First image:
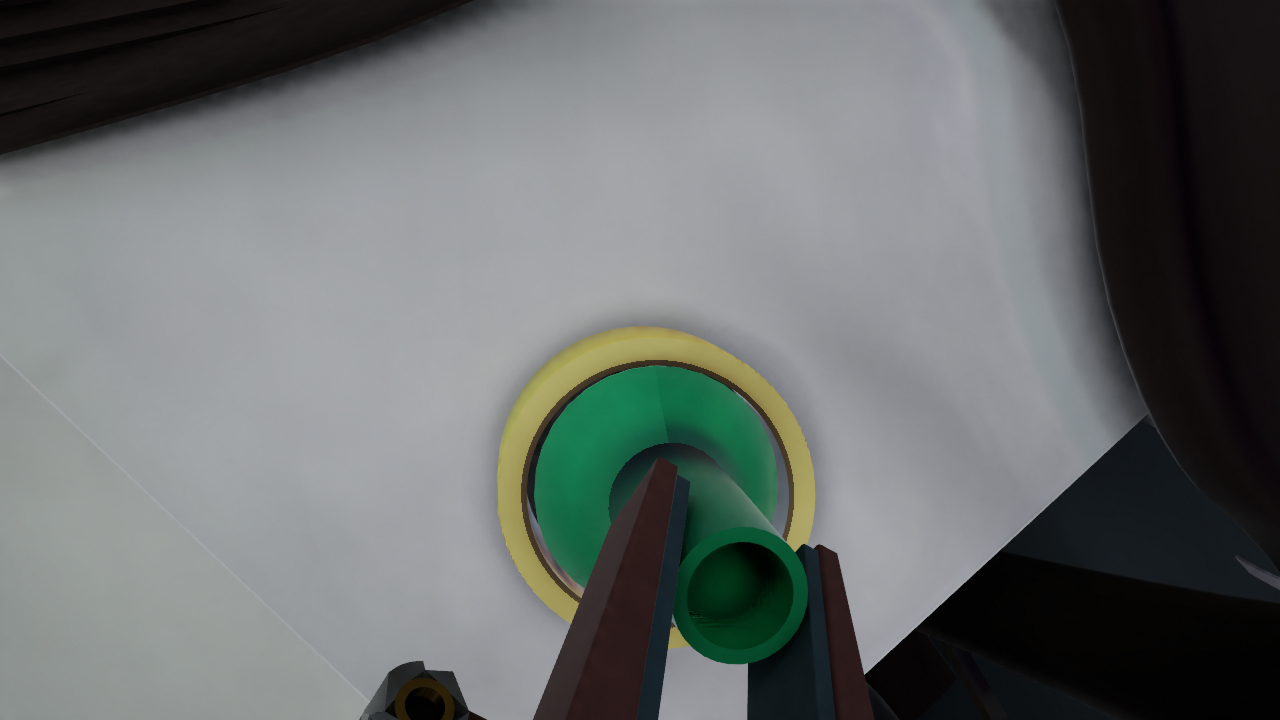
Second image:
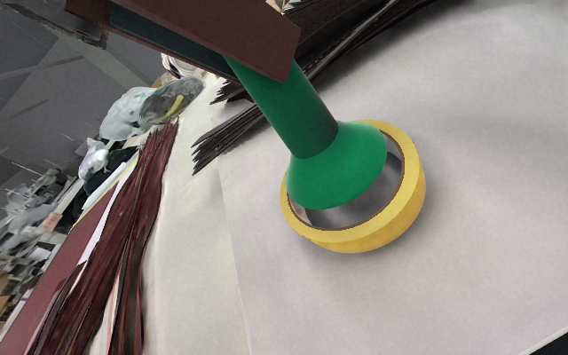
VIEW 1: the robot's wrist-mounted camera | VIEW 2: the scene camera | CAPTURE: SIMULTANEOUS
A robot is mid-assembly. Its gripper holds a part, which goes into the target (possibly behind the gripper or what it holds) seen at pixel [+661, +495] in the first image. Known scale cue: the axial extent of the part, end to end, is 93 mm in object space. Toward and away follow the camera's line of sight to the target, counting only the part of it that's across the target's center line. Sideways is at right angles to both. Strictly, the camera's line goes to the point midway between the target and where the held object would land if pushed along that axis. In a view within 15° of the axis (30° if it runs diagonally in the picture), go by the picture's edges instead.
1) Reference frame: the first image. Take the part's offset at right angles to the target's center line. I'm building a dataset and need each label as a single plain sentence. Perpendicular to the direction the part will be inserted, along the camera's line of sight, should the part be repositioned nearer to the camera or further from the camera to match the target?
It should be repositioned further from the camera.
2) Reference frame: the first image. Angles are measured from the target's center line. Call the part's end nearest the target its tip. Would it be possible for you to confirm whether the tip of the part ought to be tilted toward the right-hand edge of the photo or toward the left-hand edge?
It ought to be tilted toward the right-hand edge.
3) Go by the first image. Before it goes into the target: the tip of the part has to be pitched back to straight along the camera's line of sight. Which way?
Toward the lens
